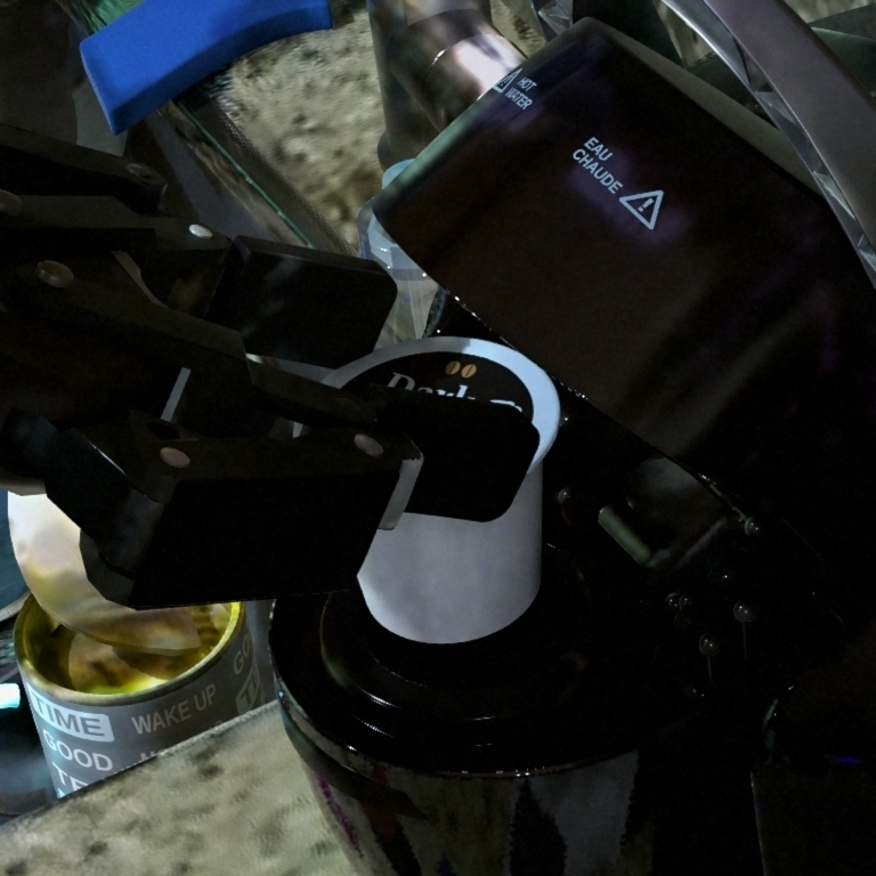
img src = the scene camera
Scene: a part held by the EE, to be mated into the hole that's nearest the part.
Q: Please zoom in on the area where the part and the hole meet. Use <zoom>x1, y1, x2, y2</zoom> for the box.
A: <zoom>210, 400, 650, 840</zoom>
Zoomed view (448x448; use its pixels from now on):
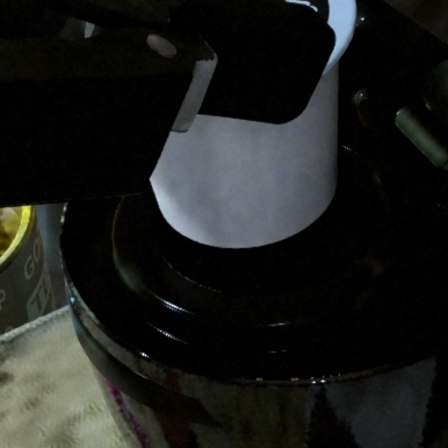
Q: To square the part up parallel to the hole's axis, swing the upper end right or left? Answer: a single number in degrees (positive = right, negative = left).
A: 0
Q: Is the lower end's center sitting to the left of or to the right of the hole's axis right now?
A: Left
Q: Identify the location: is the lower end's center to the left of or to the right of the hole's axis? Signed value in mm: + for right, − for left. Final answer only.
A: -3.5
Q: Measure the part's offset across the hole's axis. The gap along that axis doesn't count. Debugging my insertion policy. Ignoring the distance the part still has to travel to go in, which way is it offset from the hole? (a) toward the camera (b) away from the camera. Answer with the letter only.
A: b
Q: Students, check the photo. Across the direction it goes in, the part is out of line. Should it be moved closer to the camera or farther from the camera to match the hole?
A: Closer
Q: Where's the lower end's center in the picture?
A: [247, 185]
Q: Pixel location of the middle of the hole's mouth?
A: [269, 212]
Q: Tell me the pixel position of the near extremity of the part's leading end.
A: [256, 247]
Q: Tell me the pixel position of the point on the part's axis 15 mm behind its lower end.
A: [238, 128]
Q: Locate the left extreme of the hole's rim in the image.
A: [153, 230]
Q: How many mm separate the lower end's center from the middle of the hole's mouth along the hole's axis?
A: 6.5 mm
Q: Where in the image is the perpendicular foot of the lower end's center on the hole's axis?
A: [265, 188]
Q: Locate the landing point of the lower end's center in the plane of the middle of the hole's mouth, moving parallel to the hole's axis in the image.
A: [251, 209]
